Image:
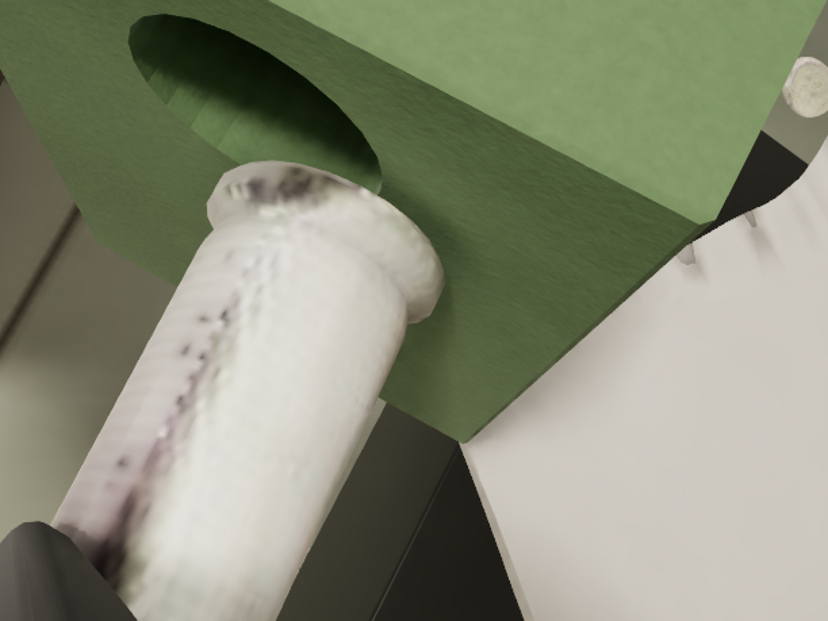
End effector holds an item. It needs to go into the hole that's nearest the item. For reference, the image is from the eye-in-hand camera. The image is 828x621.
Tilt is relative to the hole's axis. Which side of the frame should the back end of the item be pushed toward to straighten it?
Left
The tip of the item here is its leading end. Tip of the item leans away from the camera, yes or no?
Yes
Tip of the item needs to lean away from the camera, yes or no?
No
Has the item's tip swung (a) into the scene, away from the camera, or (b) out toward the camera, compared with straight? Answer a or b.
a
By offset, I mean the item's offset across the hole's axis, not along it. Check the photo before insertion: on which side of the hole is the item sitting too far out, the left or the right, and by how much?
The right, 10.5 mm
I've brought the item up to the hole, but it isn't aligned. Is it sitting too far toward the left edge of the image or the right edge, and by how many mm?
The right edge, 10.5 mm
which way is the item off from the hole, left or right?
right
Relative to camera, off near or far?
Far
